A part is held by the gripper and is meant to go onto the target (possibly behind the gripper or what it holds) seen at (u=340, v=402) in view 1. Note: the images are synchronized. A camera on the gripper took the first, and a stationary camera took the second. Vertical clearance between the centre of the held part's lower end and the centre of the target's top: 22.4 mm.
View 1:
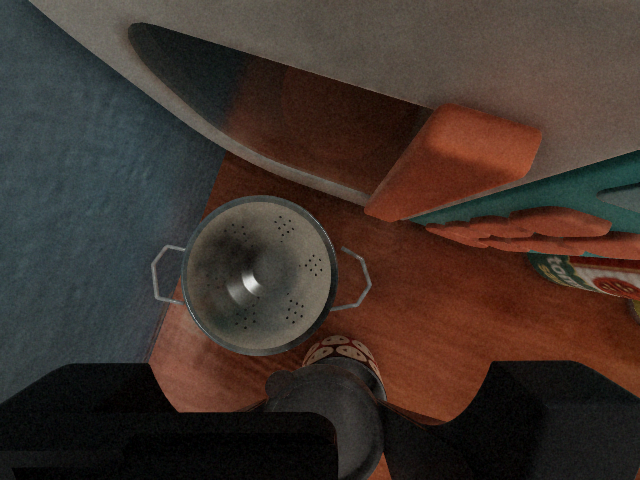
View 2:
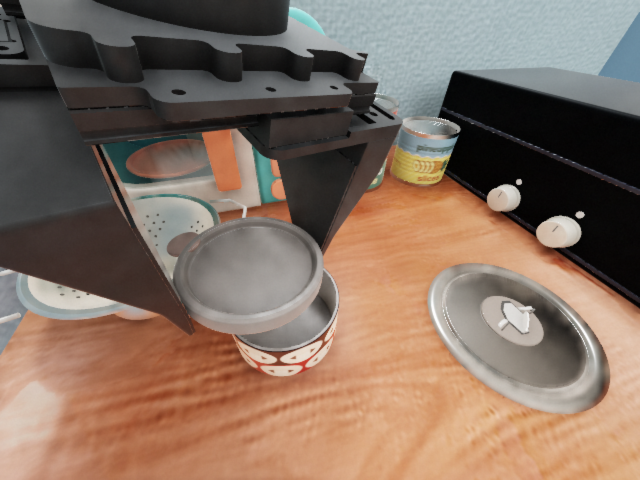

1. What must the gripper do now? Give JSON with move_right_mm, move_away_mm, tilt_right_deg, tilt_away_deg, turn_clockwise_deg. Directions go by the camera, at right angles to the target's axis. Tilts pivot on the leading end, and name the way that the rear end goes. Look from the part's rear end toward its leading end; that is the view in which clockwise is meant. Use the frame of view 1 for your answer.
{"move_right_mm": 10.9, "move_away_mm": 6.0, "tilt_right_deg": -4, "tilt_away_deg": -1, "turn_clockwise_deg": 0}
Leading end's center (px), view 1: (321, 421)
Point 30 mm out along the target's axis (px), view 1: (340, 447)
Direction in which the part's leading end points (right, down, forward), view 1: [0.02, -0.02, 1.00]
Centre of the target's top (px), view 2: (283, 295)
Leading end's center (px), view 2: (254, 271)
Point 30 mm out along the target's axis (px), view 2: (278, 258)
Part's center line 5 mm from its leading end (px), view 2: (253, 264)
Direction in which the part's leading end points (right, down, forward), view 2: [-0.09, 0.76, 0.65]
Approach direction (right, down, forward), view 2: [-0.03, 0.74, 0.68]
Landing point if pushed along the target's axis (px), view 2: (260, 297)
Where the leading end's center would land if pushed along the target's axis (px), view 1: (324, 392)
